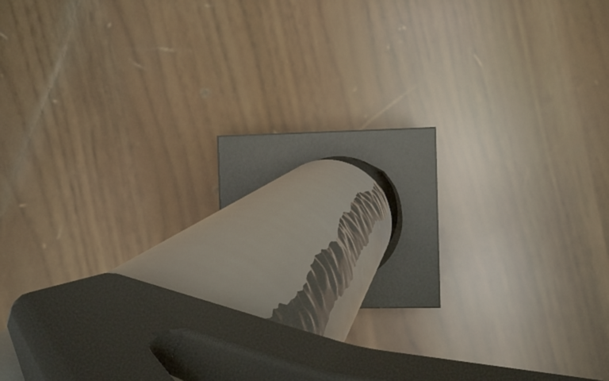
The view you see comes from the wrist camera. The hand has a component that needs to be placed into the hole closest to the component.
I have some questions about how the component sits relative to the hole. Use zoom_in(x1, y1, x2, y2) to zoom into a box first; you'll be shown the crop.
zoom_in(190, 80, 440, 330)
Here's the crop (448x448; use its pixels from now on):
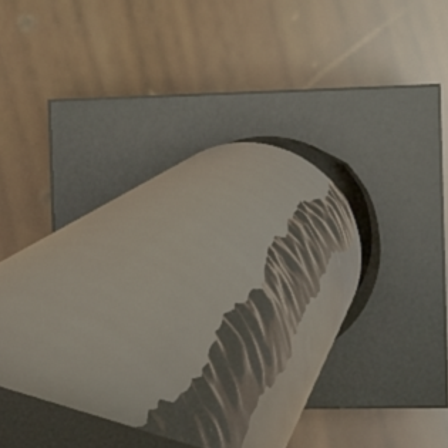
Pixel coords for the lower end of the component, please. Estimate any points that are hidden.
[247, 253]
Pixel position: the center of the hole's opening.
[265, 249]
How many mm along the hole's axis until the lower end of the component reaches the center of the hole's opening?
Unclear from nearly end-on: probably 0 to 21 mm. A side view would help.
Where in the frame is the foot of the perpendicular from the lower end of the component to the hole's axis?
[263, 252]
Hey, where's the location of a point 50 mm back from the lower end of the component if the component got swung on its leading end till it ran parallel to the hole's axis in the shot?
[226, 279]
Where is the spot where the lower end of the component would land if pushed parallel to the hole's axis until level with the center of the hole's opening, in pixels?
[250, 250]
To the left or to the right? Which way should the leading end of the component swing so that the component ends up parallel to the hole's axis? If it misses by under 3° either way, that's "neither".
Left
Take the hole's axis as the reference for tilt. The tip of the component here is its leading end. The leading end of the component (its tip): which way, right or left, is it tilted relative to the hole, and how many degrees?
Right, 9°
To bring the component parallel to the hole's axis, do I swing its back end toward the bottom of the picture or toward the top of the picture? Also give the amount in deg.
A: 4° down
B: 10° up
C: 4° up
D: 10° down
B
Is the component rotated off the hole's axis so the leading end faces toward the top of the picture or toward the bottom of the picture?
Up
